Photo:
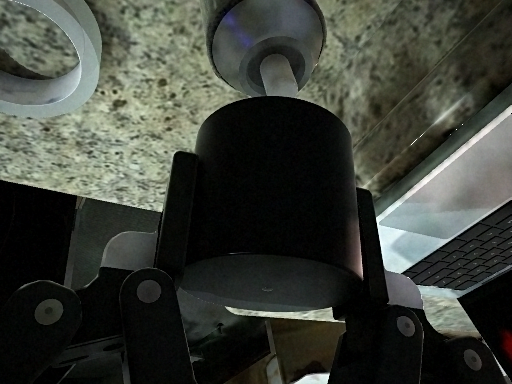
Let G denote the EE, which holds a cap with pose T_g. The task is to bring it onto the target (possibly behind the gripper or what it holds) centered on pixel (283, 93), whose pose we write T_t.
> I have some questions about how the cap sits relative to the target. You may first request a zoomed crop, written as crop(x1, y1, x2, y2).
crop(170, 20, 450, 300)
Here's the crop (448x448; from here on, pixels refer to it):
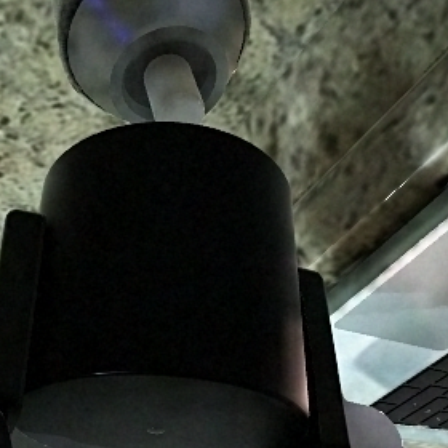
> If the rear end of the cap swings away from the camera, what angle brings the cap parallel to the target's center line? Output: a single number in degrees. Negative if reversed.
-4
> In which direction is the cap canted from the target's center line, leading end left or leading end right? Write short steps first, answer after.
Leading end at [165, 209]
30 mm back along its center line: [159, 339]
If it were straight, that would be at [197, 327]
The difference has a component of 41.0 px left
At about 5.48 px/mm, that's 41.0 / 5.48 = 7.5 mm
Its rear end leans asin(7.5 / 30) = 14° that way, so its leading end points right
=> Right
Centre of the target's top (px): [180, 117]
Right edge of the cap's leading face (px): [291, 196]
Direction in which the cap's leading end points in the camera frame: [0.06, -0.86, 0.51]
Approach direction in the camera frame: [-0.16, -0.77, 0.62]
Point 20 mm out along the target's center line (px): [200, 175]
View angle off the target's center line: 40 deg
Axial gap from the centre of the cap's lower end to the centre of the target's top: 27.0 mm
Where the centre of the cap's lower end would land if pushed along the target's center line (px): [143, 127]
